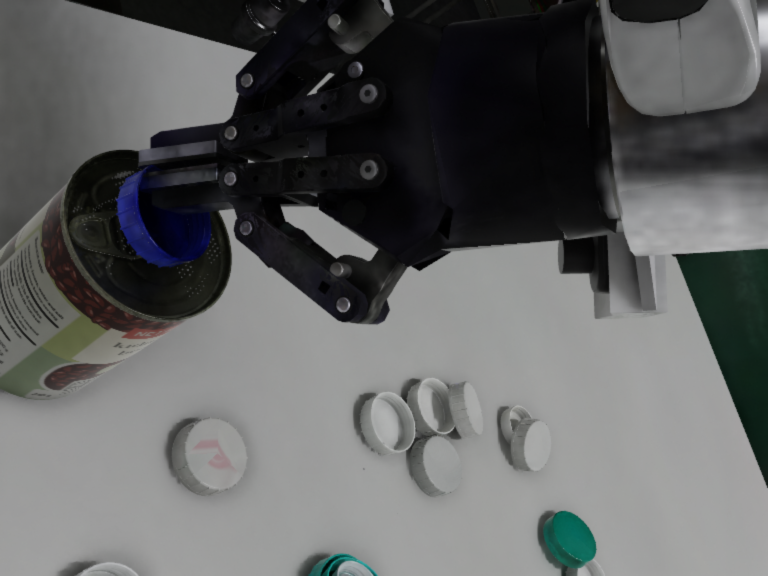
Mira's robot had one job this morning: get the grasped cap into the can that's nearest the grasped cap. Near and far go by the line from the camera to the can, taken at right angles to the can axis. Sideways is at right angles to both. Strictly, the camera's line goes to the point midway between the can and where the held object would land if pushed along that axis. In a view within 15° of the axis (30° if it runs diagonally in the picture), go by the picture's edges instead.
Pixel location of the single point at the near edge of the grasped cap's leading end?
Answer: [126, 243]
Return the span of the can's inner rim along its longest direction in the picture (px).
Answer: 187
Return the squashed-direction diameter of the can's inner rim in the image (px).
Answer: 139
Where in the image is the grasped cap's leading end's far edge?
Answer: [179, 199]
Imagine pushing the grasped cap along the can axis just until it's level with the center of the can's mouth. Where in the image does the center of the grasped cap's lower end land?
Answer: [145, 227]
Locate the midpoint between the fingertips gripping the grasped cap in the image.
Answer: [154, 174]
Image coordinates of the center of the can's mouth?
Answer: [154, 232]
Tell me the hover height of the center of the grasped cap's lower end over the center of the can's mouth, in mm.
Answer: 6
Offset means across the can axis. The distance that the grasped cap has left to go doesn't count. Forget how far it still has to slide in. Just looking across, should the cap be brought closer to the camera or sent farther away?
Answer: farther away
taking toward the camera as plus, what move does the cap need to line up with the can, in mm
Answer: -1 mm
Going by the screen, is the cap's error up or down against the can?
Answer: The error is up on the screen.
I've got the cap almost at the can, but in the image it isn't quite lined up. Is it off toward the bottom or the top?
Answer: top
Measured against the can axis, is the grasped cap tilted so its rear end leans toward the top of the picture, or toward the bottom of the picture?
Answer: down
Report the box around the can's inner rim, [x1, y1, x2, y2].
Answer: [66, 152, 229, 317]
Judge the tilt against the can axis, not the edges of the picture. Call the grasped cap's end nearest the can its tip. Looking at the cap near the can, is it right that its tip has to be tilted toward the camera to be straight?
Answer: No
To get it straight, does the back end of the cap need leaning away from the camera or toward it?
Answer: Toward the camera
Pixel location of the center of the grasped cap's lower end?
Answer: [154, 220]
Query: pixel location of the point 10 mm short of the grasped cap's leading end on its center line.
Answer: [172, 213]
